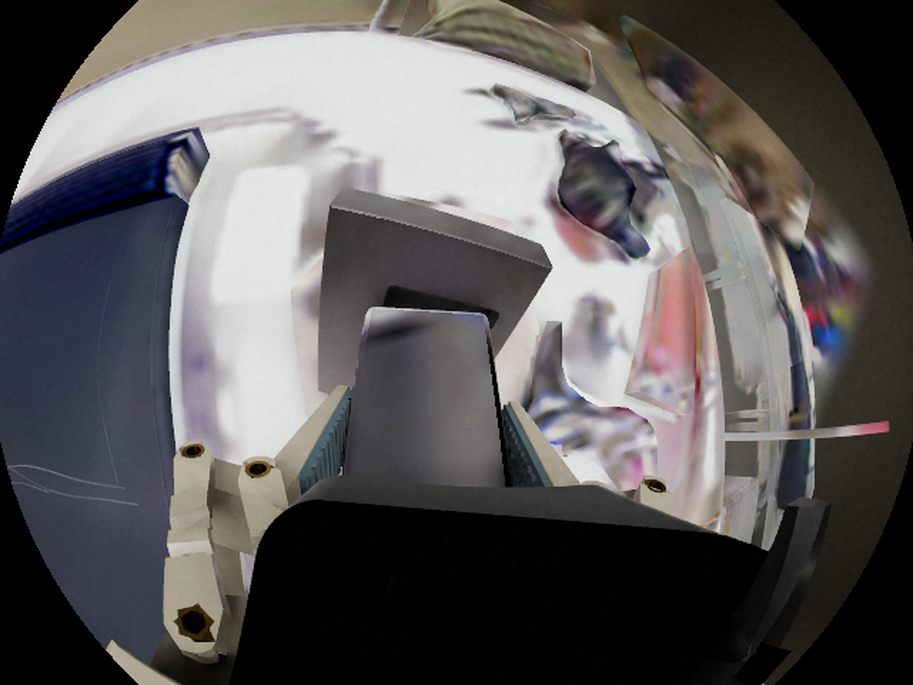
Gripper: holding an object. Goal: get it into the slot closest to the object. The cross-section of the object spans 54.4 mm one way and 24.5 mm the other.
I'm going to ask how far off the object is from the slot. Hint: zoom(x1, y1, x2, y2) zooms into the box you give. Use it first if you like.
zoom(210, 170, 560, 520)
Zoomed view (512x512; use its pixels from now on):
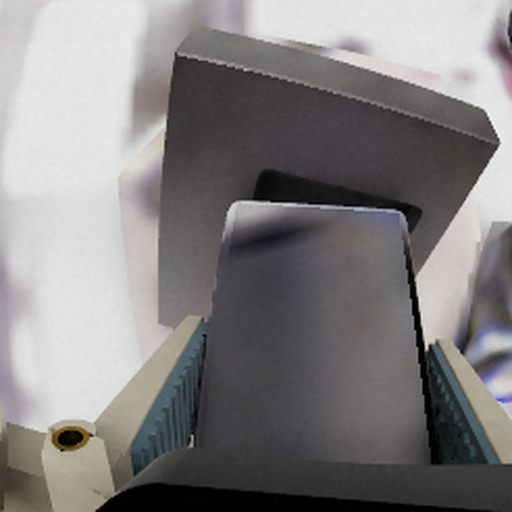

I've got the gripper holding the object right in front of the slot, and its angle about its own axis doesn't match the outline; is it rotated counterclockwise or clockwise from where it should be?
It's rotated 12° counterclockwise from where it should be.

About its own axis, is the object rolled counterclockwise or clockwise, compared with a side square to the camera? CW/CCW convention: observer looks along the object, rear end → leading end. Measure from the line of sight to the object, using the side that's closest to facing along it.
clockwise

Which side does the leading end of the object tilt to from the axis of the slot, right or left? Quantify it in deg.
left, 1°

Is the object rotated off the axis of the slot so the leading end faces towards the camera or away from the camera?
towards

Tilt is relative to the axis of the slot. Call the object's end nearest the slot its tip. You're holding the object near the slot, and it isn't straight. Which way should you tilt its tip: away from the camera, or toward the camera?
away

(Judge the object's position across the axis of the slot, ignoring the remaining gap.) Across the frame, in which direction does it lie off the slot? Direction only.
left

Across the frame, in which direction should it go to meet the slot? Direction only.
right

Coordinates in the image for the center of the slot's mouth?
(334, 216)

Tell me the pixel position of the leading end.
(315, 228)

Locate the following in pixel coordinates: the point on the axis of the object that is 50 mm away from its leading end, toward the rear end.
(314, 372)

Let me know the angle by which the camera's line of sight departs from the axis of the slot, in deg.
42°

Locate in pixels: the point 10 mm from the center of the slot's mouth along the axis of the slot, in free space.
(334, 237)

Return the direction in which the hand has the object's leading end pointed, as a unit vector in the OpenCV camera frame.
[-0.05, -0.76, 0.64]

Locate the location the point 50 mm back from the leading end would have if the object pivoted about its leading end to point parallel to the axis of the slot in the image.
(309, 367)

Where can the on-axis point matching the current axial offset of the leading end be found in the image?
(334, 230)

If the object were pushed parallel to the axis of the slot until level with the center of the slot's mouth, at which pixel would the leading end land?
(316, 214)
